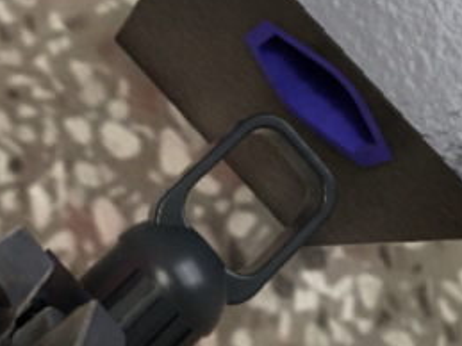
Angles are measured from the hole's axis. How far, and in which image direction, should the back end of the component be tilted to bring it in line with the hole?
2° to the right
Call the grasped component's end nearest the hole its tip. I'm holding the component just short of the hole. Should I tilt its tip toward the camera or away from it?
Away from the camera.
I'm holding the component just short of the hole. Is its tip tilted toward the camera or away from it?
Toward the camera.
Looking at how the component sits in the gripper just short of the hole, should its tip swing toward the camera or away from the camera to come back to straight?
Its tip should swing 4° away from the camera.
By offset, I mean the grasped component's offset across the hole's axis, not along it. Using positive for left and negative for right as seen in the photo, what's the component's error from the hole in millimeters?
-5.7 mm
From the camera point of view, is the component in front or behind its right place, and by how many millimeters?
Behind, 10.6 mm
